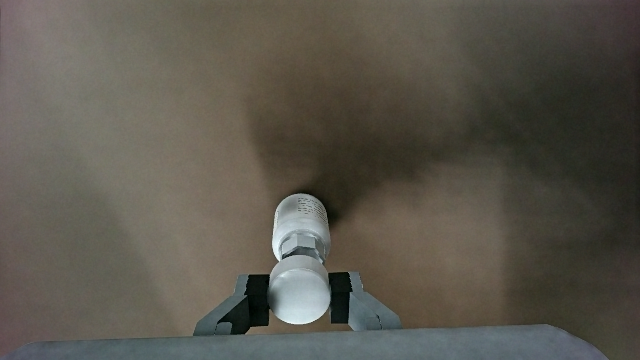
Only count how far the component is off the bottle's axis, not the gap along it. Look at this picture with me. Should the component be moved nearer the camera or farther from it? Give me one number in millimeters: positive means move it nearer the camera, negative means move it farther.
+2.0 mm

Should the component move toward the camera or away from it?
toward

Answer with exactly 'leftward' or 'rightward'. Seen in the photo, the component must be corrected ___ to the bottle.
rightward

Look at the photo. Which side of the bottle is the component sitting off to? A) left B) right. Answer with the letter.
A

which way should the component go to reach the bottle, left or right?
right

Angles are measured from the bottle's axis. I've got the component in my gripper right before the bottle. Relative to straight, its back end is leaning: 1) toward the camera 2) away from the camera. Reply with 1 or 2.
1

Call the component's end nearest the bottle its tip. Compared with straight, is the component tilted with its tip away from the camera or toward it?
It's tilted with its tip away from the camera.

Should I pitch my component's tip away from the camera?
No.
